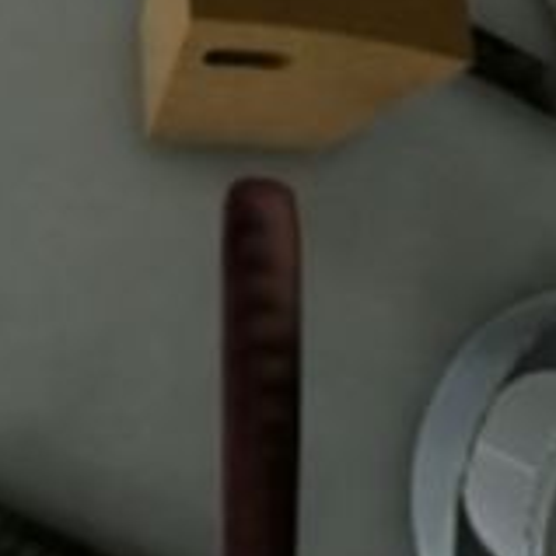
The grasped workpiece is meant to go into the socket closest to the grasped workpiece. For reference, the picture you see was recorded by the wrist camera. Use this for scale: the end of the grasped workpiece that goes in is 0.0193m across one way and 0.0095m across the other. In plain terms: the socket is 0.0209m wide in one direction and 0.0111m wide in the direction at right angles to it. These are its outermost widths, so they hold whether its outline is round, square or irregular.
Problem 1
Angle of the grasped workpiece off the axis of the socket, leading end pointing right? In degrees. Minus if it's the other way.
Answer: 0

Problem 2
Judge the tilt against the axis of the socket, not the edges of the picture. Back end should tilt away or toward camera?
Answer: away

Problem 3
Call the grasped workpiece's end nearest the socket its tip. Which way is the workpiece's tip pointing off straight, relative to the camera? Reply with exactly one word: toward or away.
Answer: away

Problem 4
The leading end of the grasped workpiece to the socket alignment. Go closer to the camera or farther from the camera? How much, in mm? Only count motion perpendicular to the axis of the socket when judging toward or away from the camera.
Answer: Unclear from this view: probably between 3.0 mm closer and 8.0 mm farther. I'd look again from closer, or from another side.

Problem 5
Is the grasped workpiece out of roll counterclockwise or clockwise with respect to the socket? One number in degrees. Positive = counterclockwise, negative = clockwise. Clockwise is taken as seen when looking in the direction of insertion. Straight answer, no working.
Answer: 2
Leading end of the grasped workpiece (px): (257, 180)
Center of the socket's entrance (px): (248, 59)
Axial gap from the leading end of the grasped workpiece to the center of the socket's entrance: 33.2 mm
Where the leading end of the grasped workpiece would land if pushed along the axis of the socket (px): (250, 59)
